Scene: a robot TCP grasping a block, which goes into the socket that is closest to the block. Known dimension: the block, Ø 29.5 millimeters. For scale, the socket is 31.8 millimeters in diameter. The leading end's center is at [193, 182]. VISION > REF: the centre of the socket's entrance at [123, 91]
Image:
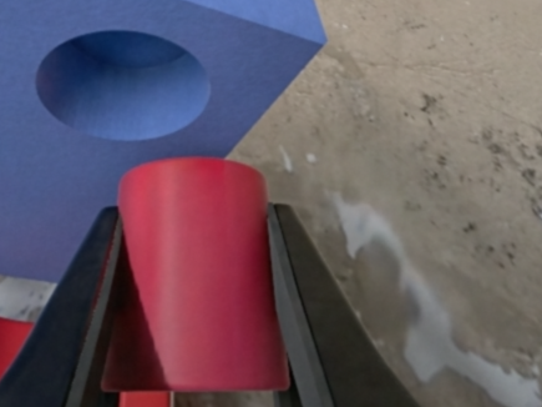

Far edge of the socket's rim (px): [125, 140]
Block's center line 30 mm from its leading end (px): [195, 388]
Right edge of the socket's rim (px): [210, 93]
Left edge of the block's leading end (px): [119, 181]
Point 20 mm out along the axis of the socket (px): [110, 204]
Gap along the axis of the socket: 5.6 mm
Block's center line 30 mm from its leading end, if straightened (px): [197, 382]
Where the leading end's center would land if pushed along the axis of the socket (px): [192, 155]
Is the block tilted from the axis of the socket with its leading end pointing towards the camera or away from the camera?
Towards
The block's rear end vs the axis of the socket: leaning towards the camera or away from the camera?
Away
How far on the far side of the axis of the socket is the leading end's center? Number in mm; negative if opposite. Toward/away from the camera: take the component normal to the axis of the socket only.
20.9
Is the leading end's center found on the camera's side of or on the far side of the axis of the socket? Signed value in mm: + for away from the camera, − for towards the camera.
20.9
